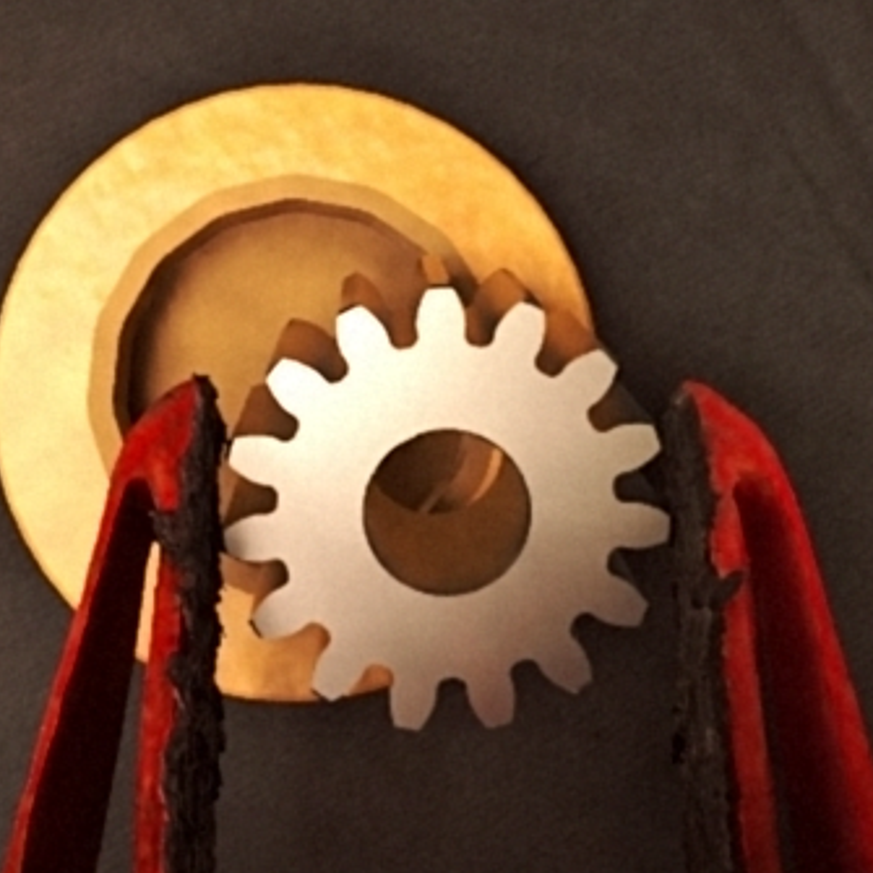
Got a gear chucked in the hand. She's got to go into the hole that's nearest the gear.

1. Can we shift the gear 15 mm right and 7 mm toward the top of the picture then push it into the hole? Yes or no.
No. That move goes the wrong way. Swing the gear's tail end 13° toward the top of the picture, pivoting on its lower end. Shift the gear 15 mm left and 7 mm toward the top of the picture. Then guide it straight in.
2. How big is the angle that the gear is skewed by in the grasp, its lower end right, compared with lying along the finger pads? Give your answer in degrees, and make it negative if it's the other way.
-2
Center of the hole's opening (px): [297, 380]
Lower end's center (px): [433, 445]
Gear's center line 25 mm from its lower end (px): [446, 511]
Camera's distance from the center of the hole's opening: 16.8 cm
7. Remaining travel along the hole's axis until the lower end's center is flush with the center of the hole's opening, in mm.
Hard to tell from nearly end-on: about 0 to 18 mm. A look from the side would help.
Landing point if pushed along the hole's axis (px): [427, 444]
